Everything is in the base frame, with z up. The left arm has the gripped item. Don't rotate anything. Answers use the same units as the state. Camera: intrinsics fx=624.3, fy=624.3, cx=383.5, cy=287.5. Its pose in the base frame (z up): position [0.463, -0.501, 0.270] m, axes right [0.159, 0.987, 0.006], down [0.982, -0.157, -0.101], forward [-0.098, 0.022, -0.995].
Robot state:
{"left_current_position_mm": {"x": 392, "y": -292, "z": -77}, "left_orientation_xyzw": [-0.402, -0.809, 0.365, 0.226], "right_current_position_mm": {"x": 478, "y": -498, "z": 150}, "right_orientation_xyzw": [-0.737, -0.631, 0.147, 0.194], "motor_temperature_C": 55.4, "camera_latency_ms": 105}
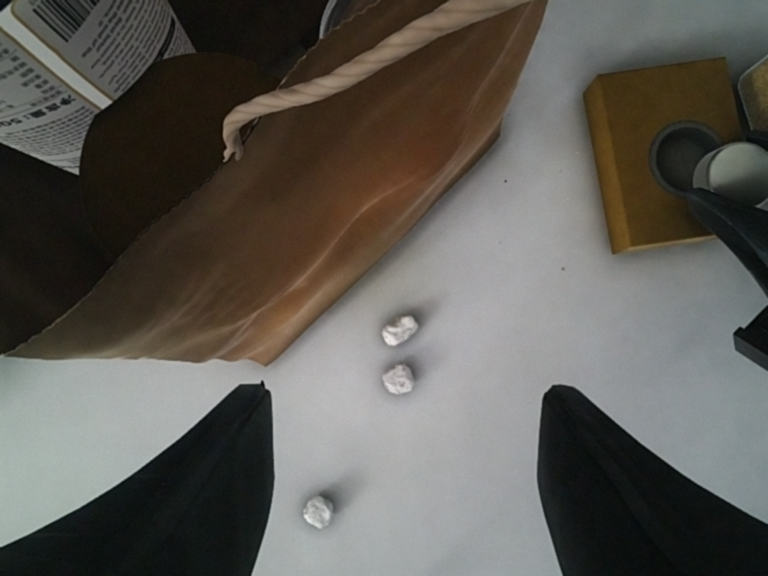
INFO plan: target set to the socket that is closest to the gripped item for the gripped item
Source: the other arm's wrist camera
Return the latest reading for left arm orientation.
[-0.402, -0.809, 0.365, 0.226]

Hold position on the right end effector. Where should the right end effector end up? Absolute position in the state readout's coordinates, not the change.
{"x": 478, "y": -498, "z": 150}
